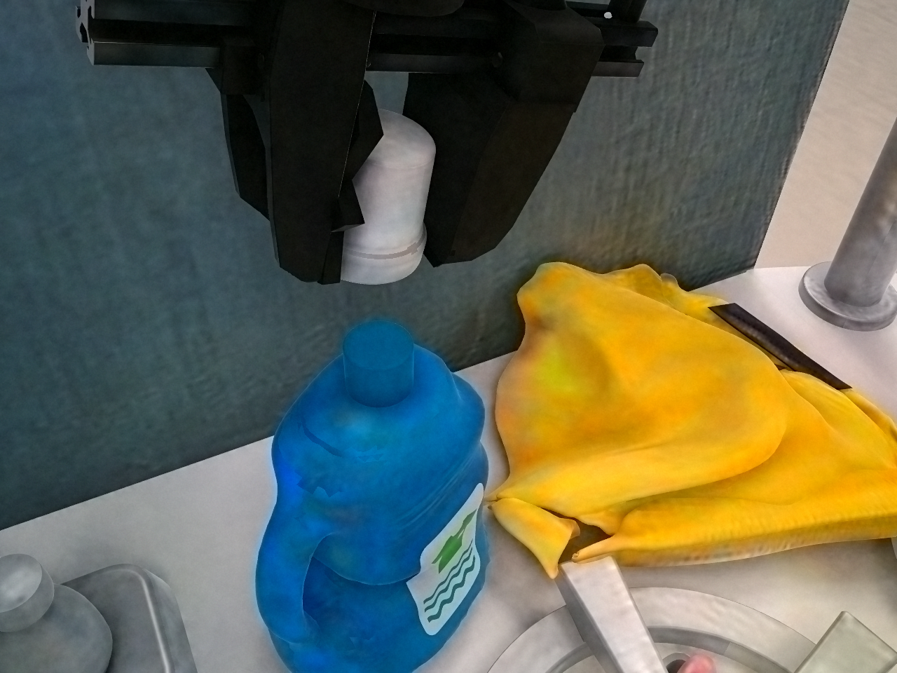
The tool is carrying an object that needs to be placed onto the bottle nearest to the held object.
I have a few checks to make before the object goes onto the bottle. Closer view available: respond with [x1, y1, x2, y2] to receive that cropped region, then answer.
[160, 50, 510, 400]
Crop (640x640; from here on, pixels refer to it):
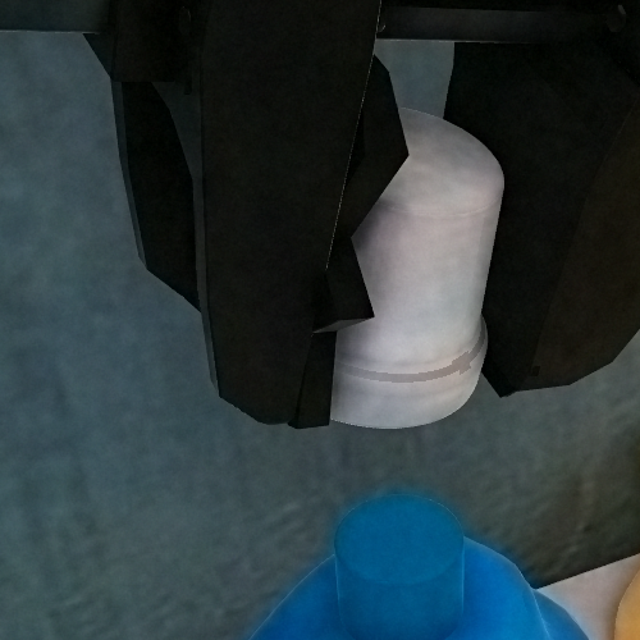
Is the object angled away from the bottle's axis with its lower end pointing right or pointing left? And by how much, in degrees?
Left, 13°
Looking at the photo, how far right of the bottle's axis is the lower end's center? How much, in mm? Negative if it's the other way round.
-3.2
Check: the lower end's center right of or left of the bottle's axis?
Left
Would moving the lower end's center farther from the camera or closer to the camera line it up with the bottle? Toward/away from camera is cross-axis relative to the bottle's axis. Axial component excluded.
Farther
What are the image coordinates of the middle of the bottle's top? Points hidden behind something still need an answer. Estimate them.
x=398, y=536
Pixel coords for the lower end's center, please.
x=362, y=352
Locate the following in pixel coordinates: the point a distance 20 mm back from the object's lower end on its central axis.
x=401, y=190
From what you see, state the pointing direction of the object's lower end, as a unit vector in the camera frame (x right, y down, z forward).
[-0.26, 0.71, 0.66]
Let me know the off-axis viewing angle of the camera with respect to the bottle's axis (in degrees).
45°
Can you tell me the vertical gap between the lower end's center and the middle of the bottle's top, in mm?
28.0 mm
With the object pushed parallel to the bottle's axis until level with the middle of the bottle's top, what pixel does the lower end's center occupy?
x=371, y=541
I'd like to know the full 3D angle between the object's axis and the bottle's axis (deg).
13°
